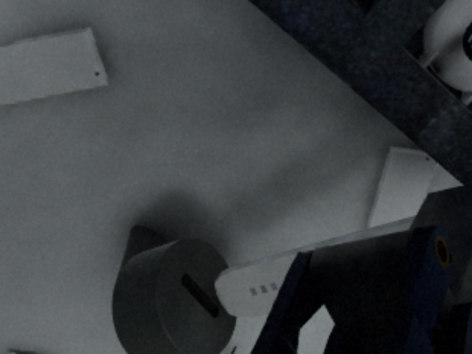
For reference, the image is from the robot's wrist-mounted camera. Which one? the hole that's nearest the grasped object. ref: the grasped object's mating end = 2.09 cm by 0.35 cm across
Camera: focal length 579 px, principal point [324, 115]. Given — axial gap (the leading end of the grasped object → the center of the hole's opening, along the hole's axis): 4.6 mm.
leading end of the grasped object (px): [219, 297]
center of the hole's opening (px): [200, 296]
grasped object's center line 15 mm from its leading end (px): [251, 290]
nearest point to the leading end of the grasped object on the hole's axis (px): [210, 293]
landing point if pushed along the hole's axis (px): [210, 300]
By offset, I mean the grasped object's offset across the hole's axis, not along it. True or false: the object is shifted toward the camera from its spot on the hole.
False
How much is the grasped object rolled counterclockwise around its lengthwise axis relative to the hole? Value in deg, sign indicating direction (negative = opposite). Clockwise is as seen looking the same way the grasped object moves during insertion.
-20
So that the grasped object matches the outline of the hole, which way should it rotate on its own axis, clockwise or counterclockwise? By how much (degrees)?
counterclockwise, 20°
